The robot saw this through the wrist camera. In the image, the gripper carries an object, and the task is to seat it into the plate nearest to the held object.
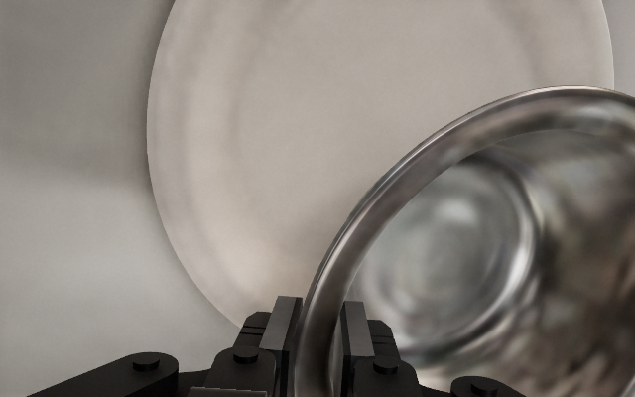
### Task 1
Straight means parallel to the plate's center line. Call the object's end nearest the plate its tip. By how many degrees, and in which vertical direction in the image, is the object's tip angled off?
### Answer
7° up
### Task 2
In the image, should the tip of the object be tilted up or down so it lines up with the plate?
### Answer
down
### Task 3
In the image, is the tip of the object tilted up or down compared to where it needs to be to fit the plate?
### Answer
up
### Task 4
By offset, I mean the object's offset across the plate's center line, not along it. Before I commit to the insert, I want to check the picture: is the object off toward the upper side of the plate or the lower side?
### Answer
It's off toward the lower side in the picture.
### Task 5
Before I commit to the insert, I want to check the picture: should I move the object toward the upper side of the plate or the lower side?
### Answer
Move it toward the upper side in the picture.
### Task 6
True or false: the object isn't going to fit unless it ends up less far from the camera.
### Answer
True
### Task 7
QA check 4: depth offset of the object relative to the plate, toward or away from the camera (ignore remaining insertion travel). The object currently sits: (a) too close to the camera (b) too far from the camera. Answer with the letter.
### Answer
b
